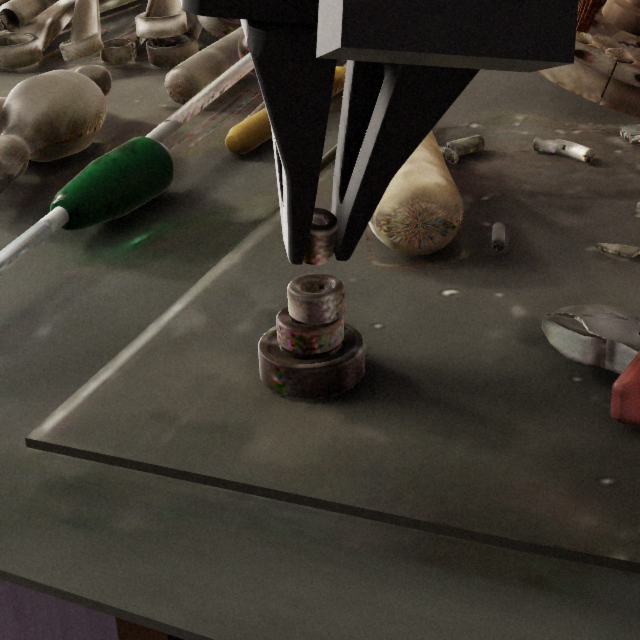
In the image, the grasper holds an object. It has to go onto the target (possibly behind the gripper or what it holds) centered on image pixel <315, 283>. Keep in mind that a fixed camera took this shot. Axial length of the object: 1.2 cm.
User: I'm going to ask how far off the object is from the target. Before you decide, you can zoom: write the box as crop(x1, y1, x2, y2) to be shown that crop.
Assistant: crop(240, 180, 390, 330)
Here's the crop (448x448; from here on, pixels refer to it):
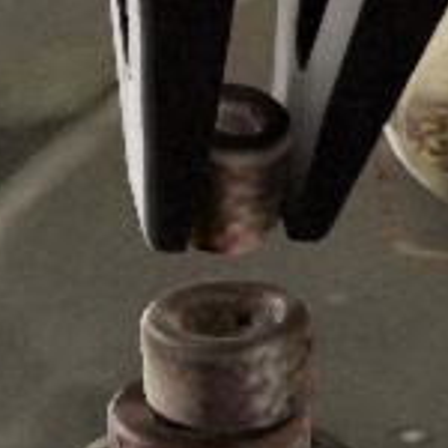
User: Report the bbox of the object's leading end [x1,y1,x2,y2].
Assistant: [157, 183, 277, 260]
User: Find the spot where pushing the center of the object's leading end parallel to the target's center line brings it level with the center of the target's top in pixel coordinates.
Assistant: (221, 298)
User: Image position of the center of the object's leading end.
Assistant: (217, 221)
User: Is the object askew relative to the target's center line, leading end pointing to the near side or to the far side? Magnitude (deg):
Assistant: Far side, 14°
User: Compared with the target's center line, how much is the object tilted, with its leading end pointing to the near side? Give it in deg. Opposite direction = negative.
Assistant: -14
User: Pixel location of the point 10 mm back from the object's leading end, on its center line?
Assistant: (232, 135)
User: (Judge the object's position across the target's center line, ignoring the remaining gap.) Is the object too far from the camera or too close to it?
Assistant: Too far from the camera, by 2.7 mm.
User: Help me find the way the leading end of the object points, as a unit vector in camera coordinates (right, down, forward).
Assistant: [-0.14, 0.75, 0.65]
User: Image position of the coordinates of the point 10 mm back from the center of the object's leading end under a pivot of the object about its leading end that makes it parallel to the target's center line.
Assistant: (212, 122)
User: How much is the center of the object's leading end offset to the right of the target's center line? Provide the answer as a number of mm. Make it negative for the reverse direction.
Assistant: -0.4
